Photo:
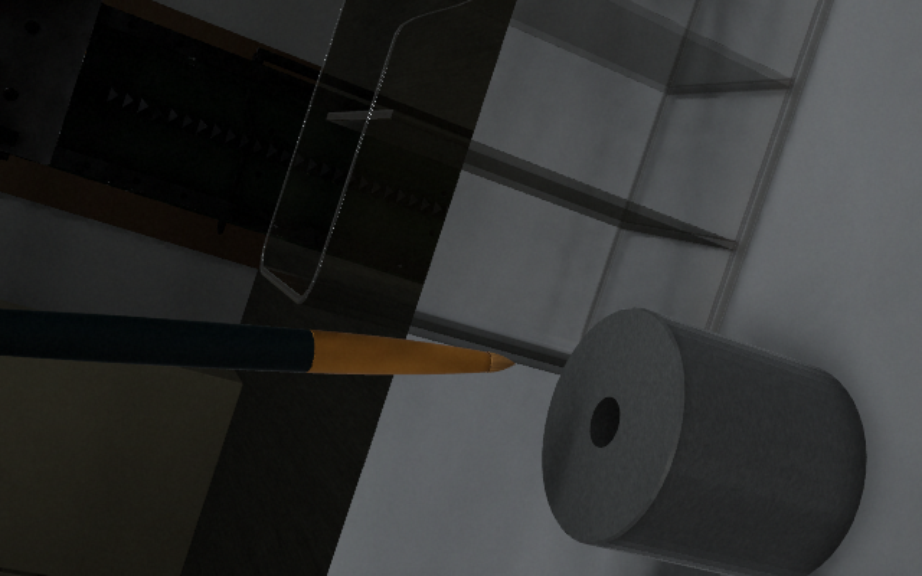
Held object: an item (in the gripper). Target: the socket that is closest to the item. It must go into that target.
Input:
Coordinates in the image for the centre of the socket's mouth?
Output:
[604, 422]
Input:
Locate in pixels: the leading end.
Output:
[515, 363]
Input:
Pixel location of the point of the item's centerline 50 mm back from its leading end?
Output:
[263, 348]
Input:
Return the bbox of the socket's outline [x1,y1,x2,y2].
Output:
[589, 396, 620, 447]
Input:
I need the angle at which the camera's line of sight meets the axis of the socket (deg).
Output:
58°
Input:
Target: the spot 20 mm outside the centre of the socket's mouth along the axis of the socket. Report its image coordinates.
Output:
[516, 397]
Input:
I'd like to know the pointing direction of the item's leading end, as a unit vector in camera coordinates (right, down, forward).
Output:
[0.88, 0.09, 0.47]
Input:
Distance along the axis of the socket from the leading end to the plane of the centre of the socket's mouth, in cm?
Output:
1.9 cm
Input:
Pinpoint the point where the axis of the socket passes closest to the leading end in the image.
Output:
[519, 398]
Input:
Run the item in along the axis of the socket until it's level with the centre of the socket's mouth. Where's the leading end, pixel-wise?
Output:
[598, 388]
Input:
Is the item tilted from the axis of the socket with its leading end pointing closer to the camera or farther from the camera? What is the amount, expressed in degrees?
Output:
farther, 6°
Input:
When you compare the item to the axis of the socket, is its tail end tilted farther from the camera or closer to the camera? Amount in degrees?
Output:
closer, 6°
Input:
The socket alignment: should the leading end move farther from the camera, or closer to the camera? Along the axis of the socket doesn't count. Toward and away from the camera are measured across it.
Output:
closer
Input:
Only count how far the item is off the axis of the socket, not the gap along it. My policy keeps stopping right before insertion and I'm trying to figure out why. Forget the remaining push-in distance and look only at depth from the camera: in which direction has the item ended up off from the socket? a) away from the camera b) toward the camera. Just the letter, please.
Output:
a
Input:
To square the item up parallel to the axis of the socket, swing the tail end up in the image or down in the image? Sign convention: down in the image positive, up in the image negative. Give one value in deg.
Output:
-11
